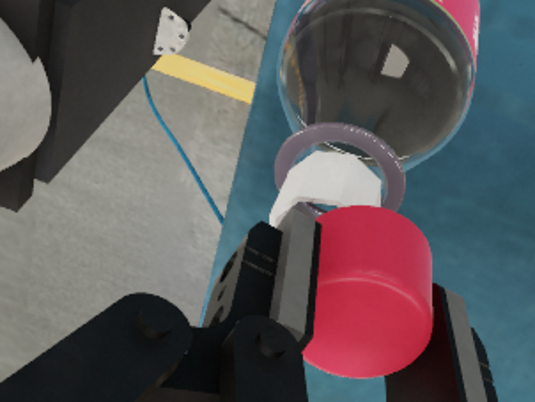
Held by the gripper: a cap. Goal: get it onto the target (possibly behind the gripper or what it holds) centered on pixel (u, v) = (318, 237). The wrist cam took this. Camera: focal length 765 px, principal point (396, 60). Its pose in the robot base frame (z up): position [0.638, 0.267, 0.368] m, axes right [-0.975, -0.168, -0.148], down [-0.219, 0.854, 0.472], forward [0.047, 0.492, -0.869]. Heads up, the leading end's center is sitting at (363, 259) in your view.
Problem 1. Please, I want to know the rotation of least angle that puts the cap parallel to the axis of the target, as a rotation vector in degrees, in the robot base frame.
[-2, 7, 0]
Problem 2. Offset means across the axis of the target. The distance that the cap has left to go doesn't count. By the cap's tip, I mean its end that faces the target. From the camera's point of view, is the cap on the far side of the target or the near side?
The near side
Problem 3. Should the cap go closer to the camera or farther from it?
Farther
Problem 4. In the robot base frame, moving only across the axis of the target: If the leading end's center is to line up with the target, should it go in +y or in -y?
+y
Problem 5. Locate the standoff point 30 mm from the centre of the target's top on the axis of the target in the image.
(282, 340)
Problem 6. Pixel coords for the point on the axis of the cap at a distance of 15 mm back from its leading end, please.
(358, 310)
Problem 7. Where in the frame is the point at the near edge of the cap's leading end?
(380, 207)
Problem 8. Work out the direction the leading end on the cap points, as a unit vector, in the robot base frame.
[0.12, 0.03, -0.99]
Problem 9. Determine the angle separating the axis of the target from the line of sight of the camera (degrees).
44
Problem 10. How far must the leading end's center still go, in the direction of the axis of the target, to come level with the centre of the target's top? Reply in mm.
5.9 mm
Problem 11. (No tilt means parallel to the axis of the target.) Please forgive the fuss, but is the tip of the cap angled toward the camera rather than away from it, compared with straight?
No
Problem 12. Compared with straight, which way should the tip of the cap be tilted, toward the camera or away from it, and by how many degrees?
Toward the camera, 2°
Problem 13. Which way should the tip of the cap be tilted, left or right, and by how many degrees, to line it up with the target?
Right, 7 degrees
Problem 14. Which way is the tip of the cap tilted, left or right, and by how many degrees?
Left, 7 degrees
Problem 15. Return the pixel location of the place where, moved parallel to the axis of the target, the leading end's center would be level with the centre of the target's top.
(368, 241)
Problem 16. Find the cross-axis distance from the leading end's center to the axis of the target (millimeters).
11.6
